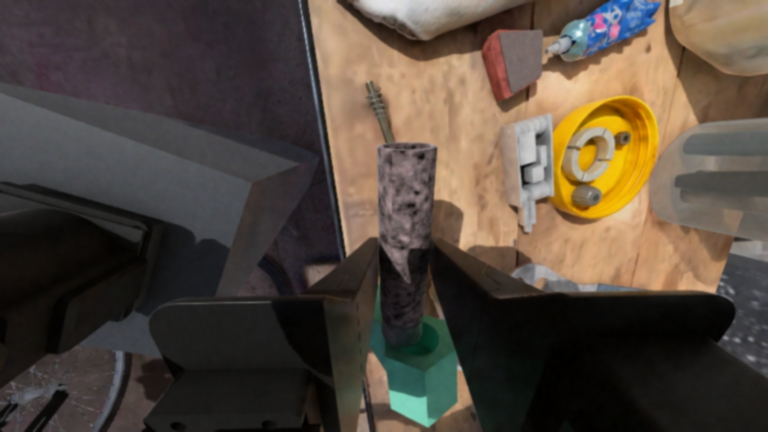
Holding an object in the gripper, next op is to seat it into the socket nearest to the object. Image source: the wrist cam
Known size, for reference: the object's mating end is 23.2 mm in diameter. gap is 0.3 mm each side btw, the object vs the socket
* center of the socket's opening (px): [417, 337]
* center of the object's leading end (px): [401, 330]
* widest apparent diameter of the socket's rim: 44 px
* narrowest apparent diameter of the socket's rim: 34 px
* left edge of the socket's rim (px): [395, 338]
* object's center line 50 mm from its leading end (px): [403, 254]
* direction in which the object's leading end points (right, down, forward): [0.01, 0.91, 0.41]
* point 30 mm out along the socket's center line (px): [413, 289]
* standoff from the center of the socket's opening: 0.0023 m
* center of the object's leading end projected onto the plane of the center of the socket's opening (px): [401, 333]
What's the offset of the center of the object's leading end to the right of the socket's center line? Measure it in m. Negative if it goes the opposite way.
-0.0084
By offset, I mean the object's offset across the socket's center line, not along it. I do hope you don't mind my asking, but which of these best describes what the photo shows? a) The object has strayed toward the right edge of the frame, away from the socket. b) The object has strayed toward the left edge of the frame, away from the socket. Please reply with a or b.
b
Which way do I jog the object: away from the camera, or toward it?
toward
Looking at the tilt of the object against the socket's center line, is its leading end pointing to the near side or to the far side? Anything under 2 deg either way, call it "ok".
far side
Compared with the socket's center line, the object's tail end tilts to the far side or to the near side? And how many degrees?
near side, 7.3 deg
